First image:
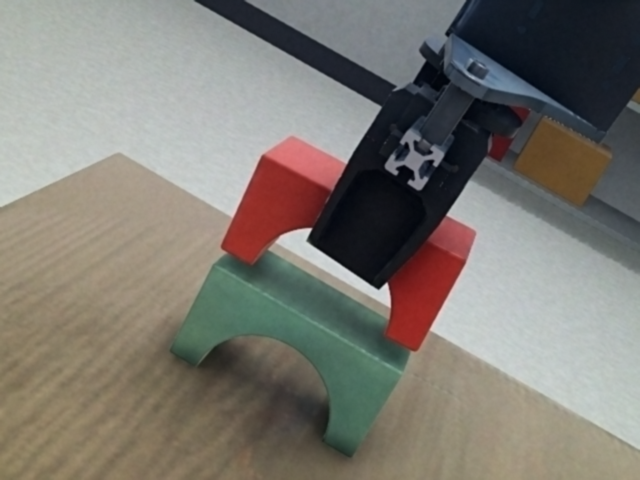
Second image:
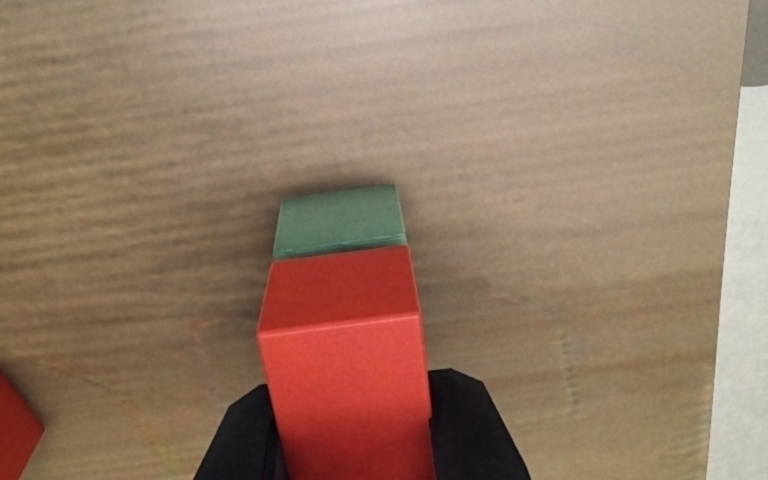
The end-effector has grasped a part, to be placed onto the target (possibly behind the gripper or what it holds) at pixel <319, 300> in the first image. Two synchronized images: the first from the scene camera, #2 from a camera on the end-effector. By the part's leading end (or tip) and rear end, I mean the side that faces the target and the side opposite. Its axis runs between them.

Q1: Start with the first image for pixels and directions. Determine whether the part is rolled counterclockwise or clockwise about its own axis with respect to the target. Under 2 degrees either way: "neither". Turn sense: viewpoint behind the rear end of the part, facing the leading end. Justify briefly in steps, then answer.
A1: Across its leading end, its midline runs from (235, 234) to (423, 334)
Matched to the target, that would run from (234, 234) to (424, 334)
So it's rolled about 0°
Answer: neither
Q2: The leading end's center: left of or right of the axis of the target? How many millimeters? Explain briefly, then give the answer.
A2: Leading end at (328, 284), target at (319, 300)
Gap along the axis ≈ 5.7 mm
Pushed straight on, it lands at (319, 300)
Its miss has a component of 0.0 px left
Scale that way ≈ 3.54 px/mm
Offset = 0.0 / 3.54 = 0.0 mm
Answer: 0.0 mm
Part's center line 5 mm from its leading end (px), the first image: (336, 269)
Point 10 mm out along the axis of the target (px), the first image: (335, 271)
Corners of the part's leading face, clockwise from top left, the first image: (218, 248), (250, 221), (430, 317), (416, 354)
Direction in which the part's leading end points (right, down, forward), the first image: [-0.41, 0.85, 0.34]
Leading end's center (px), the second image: (357, 366)
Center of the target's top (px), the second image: (357, 351)
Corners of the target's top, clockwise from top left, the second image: (270, 251), (407, 232), (431, 437), (315, 453)
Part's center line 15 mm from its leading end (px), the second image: (358, 406)
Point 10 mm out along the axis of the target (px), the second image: (358, 377)
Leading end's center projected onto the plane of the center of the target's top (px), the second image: (357, 351)
